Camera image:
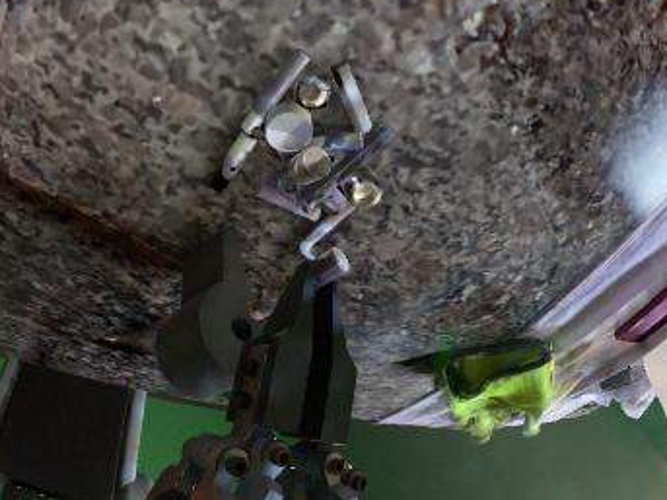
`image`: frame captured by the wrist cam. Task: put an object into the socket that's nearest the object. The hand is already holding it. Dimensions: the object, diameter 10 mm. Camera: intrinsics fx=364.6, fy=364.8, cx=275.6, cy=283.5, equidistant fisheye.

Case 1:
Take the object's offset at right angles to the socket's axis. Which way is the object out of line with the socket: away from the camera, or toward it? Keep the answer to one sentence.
It is out of line toward the camera.
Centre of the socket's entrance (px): [242, 328]
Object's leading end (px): [253, 309]
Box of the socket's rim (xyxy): [231, 316, 252, 341]
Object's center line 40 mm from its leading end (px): [331, 265]
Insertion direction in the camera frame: [-0.70, 0.43, 0.57]
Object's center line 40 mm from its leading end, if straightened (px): [329, 265]
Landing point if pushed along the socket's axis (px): [231, 321]
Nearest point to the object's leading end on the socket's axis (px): [264, 317]
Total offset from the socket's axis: 6 mm
